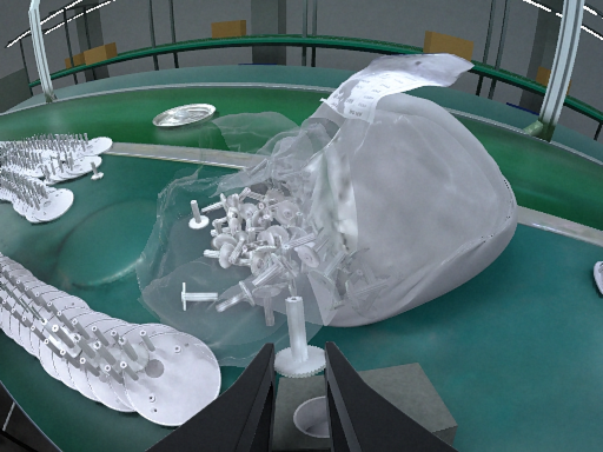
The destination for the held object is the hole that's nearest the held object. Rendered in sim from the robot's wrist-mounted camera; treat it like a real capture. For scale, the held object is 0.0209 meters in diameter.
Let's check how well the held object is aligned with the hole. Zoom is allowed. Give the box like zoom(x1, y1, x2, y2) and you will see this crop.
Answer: zoom(220, 222, 450, 452)
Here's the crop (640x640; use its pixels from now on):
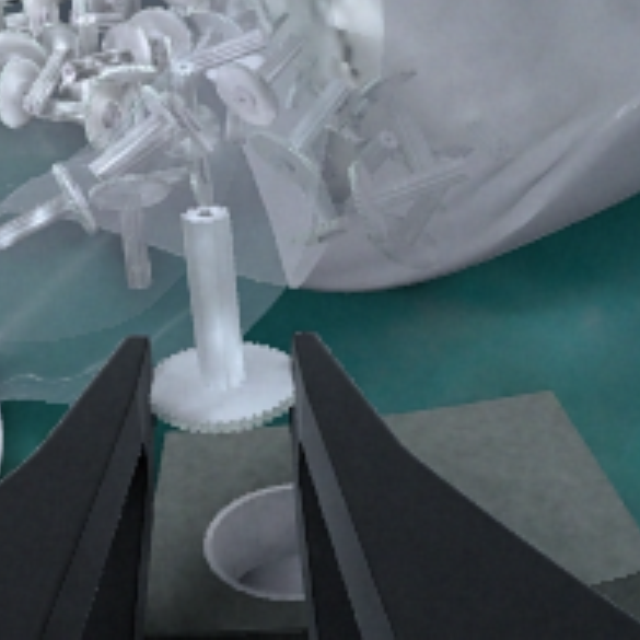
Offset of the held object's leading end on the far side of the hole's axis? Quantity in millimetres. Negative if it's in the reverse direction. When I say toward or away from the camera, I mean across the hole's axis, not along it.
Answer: -0.4
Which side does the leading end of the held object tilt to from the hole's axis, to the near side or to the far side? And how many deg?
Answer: 1 degree to the far side
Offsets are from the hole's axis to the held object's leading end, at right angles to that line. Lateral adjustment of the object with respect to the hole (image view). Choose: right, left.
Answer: Right
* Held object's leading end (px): (224, 397)
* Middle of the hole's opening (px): (295, 537)
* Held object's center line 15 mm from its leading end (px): (214, 302)
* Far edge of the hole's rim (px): (288, 488)
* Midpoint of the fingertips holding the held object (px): (221, 366)
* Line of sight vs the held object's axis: 56 degrees
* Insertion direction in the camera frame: [0.09, 0.99, 0.09]
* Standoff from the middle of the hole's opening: 28.2 mm
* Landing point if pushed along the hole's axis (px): (240, 544)
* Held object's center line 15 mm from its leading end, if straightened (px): (214, 300)
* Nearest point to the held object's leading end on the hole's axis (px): (284, 390)
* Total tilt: 1 degree
